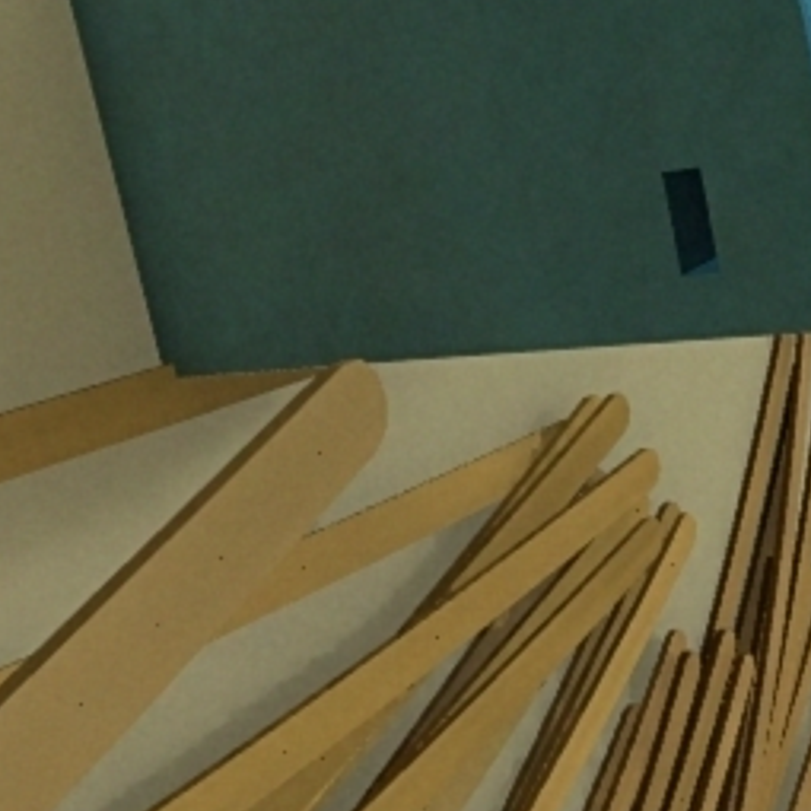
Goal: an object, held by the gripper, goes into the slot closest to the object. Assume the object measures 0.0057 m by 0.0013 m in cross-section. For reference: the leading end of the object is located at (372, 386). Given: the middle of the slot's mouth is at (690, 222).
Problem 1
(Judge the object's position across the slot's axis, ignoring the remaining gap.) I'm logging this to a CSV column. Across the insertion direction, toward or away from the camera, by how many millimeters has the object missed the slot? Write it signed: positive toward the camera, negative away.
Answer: -9.3
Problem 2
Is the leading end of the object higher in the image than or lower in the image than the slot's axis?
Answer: Lower
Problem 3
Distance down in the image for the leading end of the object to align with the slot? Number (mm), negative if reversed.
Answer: -0.8
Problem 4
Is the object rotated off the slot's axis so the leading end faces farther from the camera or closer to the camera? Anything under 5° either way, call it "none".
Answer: none
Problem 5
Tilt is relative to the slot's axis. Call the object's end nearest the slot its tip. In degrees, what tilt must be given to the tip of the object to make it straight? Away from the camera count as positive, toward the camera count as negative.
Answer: -2°
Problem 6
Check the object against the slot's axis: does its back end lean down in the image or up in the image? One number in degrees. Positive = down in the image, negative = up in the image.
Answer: 14
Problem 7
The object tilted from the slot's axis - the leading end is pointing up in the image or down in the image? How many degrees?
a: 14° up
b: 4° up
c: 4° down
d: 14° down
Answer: a
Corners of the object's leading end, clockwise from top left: (349, 350), (368, 348), (395, 422), (377, 423)
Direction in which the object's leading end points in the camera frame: [0.56, -0.50, 0.66]
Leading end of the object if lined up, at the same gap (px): (483, 319)
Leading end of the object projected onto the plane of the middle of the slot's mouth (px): (594, 279)
